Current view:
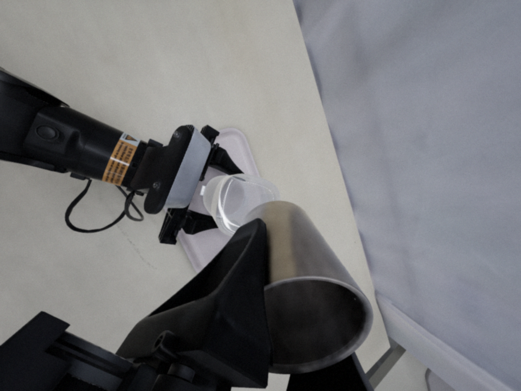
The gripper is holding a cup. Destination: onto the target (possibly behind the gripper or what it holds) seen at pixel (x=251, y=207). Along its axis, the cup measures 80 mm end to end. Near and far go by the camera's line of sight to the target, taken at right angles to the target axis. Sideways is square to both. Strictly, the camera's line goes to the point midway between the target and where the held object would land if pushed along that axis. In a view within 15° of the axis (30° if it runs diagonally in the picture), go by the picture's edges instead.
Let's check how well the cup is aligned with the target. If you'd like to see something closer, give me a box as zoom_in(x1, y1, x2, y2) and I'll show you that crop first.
zoom_in(160, 80, 400, 320)
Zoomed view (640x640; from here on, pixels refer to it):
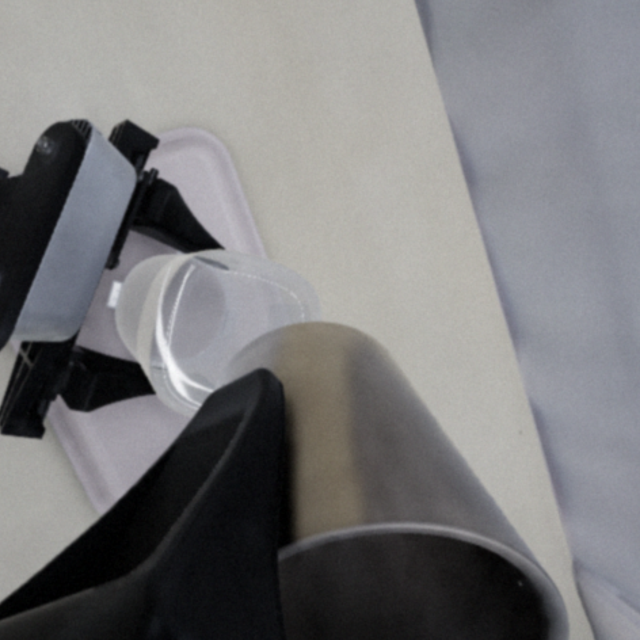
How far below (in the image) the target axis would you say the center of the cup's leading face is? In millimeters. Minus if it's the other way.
11
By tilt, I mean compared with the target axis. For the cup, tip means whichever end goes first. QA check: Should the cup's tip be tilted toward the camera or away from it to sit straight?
The tip should be tilted 6.2° toward the camera.
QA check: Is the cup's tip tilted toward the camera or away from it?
The tip is tilted 6.2° away from the camera.
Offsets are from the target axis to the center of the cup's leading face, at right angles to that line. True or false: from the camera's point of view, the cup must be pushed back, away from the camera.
False
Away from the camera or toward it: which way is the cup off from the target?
away
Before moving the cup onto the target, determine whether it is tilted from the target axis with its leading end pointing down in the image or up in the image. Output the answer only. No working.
Up
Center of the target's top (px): (243, 340)
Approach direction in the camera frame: [-0.35, -0.06, 0.93]
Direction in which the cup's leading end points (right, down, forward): [-0.05, -0.35, 0.93]
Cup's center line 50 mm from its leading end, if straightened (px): (403, 474)
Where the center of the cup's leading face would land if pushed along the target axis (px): (288, 399)
